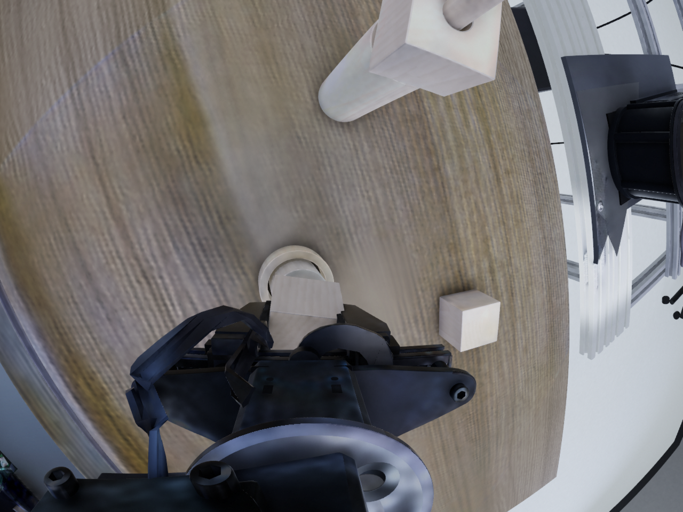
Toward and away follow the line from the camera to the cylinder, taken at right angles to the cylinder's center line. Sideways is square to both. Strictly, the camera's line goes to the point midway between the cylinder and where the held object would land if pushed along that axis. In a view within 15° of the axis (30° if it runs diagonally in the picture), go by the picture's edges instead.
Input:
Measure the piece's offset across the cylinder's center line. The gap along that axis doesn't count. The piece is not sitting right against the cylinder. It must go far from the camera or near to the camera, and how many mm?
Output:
Far from the camera, by 0.8 mm.
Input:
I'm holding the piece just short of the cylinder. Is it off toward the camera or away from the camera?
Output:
It's off toward the camera.
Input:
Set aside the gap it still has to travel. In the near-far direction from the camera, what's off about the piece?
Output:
It's too near the camera.
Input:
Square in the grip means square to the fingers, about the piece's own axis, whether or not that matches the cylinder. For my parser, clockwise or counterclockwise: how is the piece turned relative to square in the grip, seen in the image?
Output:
clockwise
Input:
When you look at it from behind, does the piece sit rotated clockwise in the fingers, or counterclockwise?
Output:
clockwise
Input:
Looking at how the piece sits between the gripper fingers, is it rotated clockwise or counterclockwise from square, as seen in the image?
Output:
Clockwise
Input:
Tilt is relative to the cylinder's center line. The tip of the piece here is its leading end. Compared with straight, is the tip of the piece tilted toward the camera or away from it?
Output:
The tip is tilted 8° toward the camera.
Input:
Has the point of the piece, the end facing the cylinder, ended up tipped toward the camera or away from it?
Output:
Toward the camera
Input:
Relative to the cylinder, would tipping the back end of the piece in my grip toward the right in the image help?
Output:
Yes
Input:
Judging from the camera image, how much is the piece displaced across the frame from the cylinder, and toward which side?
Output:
1.3 mm toward the left
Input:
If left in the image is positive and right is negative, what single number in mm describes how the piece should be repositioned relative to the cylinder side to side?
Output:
-1.3 mm
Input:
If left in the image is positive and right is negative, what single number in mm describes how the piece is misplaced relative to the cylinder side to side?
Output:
+1.3 mm
